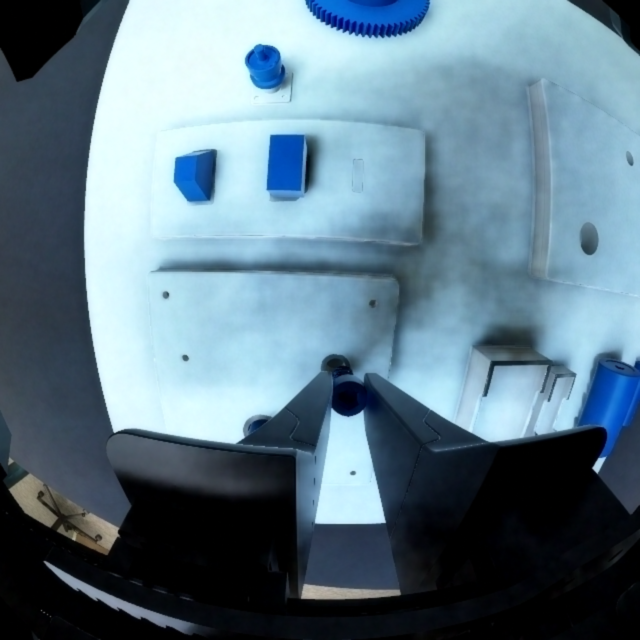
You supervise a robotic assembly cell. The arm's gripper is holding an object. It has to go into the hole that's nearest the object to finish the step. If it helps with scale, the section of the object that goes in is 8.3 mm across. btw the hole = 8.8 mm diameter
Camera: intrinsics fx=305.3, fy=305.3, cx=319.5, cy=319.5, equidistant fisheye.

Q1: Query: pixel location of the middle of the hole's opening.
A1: (335, 367)
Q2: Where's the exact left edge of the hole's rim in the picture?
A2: (325, 369)
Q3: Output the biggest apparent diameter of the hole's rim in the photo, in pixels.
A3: 20
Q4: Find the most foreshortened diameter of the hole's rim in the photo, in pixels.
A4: 18
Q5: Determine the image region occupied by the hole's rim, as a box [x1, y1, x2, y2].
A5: [325, 358, 345, 376]
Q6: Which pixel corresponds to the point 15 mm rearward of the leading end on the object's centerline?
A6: (345, 386)
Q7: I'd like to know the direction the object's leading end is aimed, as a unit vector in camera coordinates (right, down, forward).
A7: [0.00, -0.12, 0.99]
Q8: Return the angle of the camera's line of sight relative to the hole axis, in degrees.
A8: 24
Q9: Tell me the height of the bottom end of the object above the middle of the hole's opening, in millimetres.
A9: 4
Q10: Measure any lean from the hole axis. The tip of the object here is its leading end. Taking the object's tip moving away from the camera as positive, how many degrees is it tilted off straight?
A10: 7°
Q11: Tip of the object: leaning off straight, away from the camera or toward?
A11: Away
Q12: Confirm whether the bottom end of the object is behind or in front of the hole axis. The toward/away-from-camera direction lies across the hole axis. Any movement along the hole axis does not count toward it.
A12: Behind
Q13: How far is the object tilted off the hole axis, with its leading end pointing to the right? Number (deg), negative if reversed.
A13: -2
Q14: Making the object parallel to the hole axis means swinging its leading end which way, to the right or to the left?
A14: Right
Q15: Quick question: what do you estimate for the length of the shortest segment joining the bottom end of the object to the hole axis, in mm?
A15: 3
